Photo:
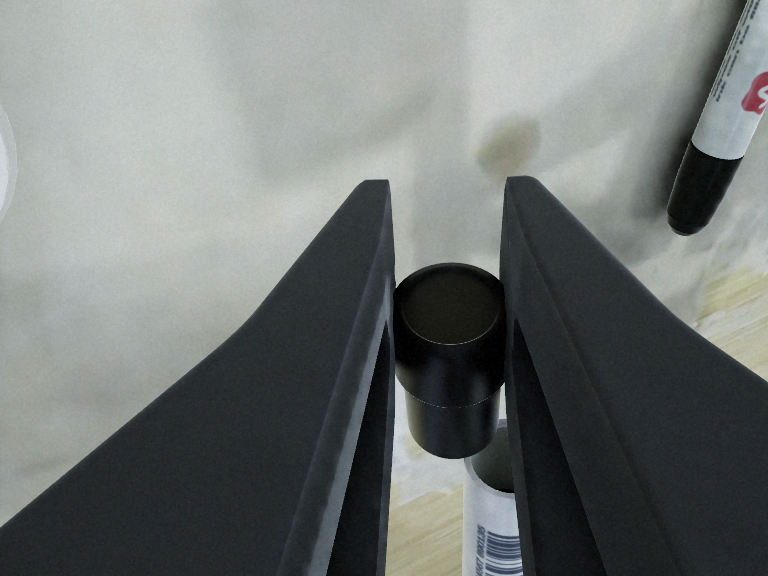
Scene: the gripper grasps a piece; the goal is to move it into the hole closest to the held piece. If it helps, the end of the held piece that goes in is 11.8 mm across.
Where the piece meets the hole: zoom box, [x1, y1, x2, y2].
[250, 126, 700, 576]
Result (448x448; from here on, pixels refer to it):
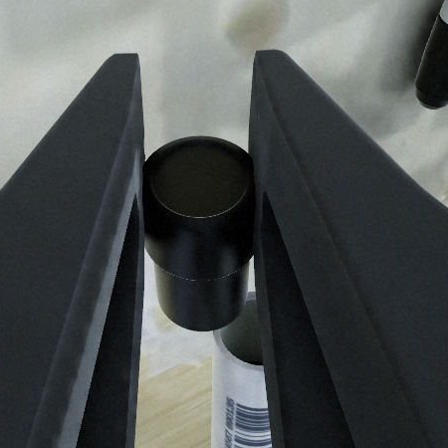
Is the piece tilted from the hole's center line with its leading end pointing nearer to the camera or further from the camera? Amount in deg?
further, 4°
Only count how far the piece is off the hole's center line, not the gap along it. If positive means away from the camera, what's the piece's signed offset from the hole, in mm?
-6 mm
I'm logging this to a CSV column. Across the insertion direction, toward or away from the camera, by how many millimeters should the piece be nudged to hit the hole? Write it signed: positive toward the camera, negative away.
-6
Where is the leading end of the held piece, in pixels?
(202, 293)
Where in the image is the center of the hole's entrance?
(259, 329)
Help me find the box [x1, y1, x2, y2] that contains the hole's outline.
[219, 295, 300, 364]
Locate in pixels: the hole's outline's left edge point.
(219, 326)
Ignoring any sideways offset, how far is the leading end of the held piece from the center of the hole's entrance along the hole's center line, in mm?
17 mm
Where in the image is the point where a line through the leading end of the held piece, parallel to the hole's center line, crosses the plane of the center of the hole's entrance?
(202, 360)
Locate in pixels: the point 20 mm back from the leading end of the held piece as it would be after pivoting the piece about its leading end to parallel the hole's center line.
(201, 189)
